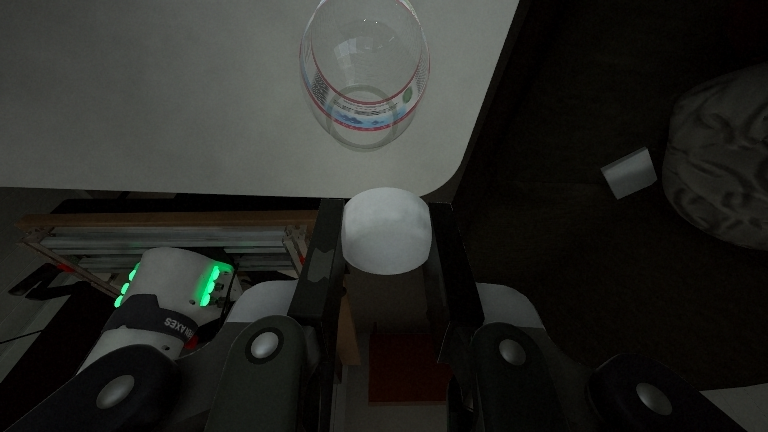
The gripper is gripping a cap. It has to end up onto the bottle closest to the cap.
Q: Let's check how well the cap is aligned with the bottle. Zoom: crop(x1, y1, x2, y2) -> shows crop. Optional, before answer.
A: crop(260, 70, 500, 310)
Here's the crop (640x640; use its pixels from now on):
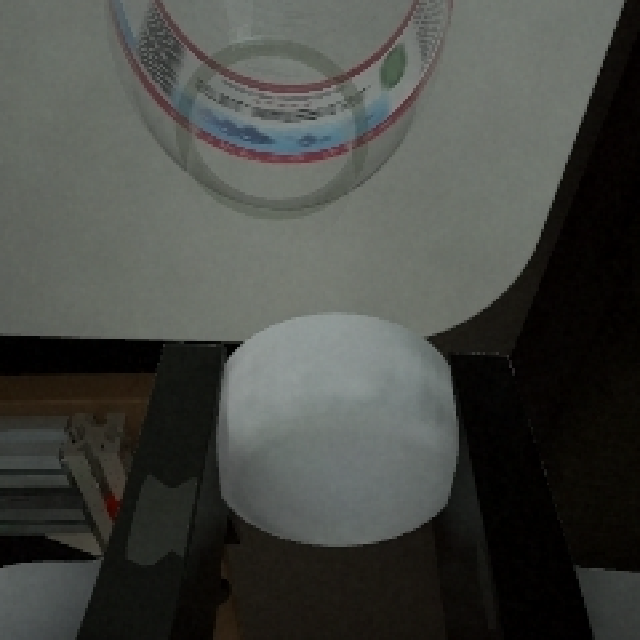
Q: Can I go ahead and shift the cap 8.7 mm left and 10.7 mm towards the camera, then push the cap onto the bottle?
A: Not yet. Swing the cap's rear end 3° away from the camera, pivoting on its leading end. Then make that move, and guide it straight on.
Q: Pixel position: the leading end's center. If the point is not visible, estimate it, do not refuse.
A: (336, 402)
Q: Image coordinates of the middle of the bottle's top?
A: (270, 180)
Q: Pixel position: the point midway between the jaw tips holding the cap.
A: (335, 418)
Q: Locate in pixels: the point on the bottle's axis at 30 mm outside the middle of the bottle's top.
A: (260, 338)
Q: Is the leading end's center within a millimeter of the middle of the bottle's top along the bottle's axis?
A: No
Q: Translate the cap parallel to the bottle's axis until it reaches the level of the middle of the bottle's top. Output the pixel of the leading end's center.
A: (331, 245)
